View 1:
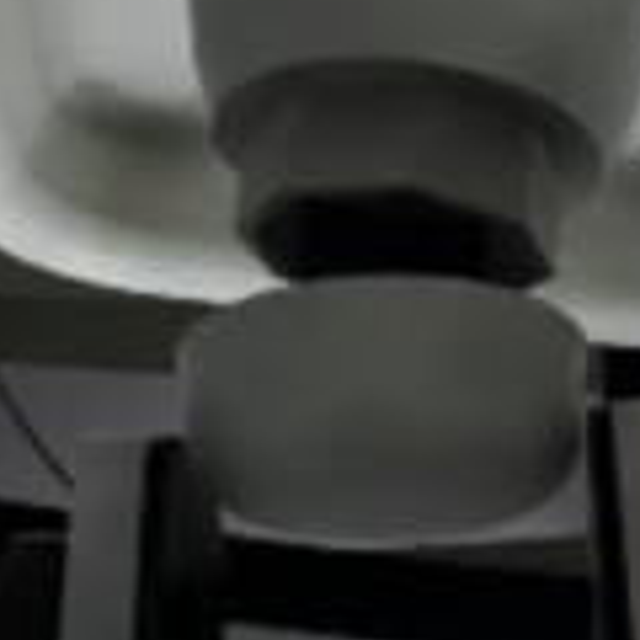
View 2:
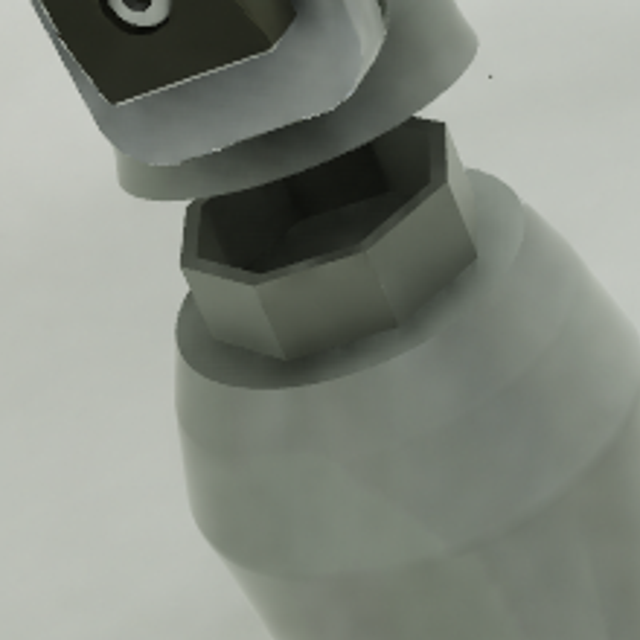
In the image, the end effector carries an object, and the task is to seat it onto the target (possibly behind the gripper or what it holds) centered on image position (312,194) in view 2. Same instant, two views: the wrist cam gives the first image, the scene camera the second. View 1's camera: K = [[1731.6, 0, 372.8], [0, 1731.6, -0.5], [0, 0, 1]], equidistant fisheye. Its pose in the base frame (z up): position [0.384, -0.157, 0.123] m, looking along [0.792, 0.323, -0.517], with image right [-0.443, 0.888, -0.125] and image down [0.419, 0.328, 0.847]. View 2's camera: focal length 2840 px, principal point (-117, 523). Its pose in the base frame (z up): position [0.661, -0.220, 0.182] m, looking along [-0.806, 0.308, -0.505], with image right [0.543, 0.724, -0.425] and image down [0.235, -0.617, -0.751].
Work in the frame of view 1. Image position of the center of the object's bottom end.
(382, 362)

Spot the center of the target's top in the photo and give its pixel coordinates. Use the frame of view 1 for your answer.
(393, 252)

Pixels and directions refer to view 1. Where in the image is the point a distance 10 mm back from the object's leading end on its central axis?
(385, 493)

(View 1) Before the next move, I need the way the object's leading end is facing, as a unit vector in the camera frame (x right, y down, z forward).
[-0.02, -0.82, 0.57]

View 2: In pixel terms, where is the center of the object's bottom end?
(294, 106)

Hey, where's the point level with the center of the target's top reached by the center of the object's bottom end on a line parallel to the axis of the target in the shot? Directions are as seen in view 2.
(330, 190)

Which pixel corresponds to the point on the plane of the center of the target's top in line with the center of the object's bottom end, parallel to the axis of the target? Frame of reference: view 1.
(395, 261)

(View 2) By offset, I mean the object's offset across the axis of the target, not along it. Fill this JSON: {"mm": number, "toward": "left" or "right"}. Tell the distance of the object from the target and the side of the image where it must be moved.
{"mm": 1.4, "toward": "left"}

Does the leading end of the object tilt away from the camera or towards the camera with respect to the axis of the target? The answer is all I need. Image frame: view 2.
Towards
